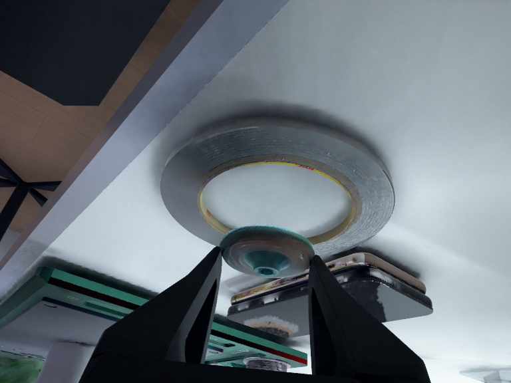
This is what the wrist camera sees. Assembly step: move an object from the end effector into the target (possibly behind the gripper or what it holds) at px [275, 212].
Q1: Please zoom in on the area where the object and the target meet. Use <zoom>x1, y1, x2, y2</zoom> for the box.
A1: <zoom>140, 20, 450, 330</zoom>
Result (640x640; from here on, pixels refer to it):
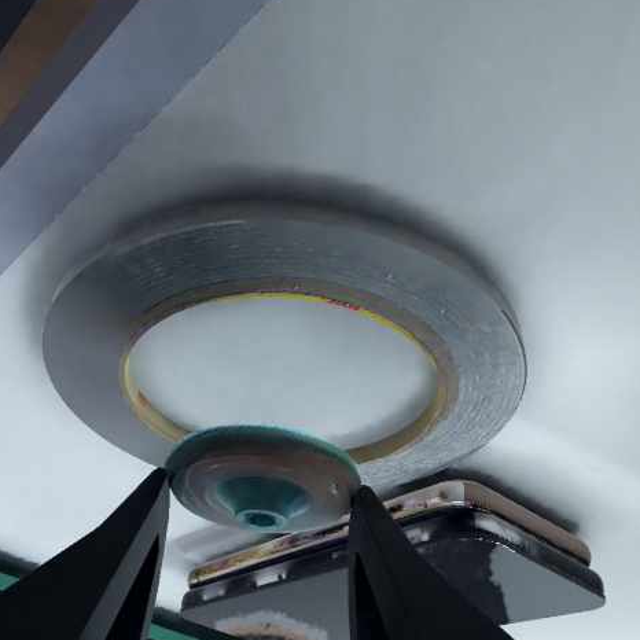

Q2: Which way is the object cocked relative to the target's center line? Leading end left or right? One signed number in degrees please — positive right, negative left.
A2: 0

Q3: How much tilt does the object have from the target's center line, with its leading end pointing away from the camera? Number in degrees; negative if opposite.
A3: 0

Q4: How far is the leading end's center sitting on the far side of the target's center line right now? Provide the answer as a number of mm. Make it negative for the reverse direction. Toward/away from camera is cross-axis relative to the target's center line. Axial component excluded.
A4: -8.5

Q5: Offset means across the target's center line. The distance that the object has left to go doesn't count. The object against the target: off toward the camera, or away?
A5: toward the camera
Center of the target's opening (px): [279, 397]
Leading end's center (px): [263, 464]
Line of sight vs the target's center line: 57°
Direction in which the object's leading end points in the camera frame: [0.10, -0.81, 0.58]
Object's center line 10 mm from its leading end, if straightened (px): [259, 505]
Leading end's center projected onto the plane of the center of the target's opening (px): [270, 378]
